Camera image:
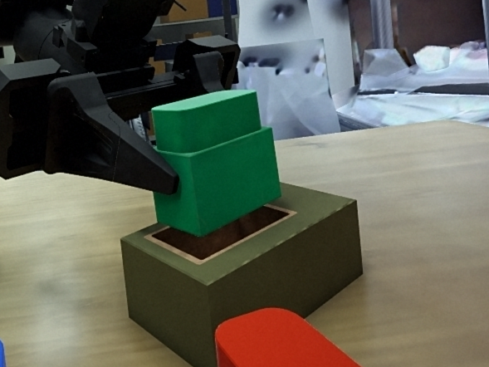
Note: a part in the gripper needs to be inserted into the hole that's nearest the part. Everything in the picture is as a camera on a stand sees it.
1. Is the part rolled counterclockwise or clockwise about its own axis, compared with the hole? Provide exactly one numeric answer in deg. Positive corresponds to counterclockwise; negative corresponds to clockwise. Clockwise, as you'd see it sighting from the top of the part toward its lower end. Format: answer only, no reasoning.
+1

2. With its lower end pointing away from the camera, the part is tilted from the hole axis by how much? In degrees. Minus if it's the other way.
-1

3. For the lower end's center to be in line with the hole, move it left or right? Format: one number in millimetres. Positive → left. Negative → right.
0

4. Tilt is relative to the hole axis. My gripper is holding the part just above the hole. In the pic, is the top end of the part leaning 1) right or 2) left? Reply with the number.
2

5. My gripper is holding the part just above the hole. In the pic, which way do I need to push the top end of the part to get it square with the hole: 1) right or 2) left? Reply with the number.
1

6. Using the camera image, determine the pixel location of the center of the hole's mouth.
[221, 224]

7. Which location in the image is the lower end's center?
[220, 208]

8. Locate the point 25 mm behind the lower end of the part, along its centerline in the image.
[214, 161]

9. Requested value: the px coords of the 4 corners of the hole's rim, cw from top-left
[150, 235], [236, 197], [290, 213], [201, 260]

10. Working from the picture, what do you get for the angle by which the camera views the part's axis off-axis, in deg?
69

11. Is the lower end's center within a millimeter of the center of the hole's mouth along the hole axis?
no

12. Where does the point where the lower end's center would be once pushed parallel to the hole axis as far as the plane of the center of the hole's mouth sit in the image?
[222, 225]

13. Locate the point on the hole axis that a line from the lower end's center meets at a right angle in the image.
[220, 208]

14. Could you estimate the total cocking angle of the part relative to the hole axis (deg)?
3
